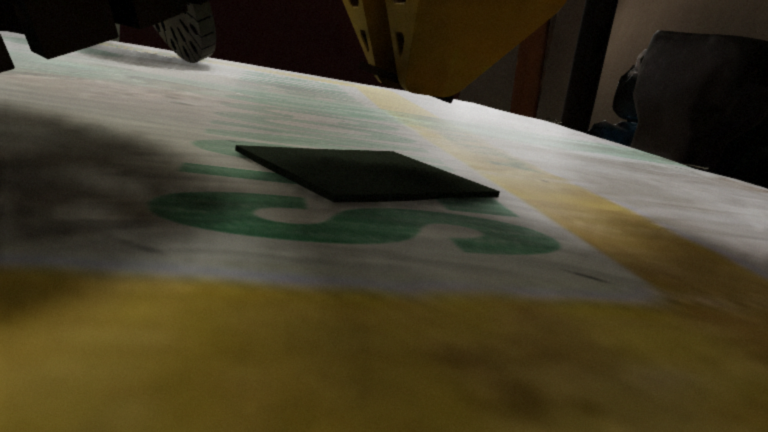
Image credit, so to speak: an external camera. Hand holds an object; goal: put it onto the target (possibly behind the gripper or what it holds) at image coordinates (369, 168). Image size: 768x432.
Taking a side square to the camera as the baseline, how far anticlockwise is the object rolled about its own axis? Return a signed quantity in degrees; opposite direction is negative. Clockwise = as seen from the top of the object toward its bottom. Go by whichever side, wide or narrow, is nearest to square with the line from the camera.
24

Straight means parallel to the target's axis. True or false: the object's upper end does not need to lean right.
true

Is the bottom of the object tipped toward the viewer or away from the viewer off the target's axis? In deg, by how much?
toward, 2°
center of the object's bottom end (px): [404, 85]
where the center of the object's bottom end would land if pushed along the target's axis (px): [388, 170]
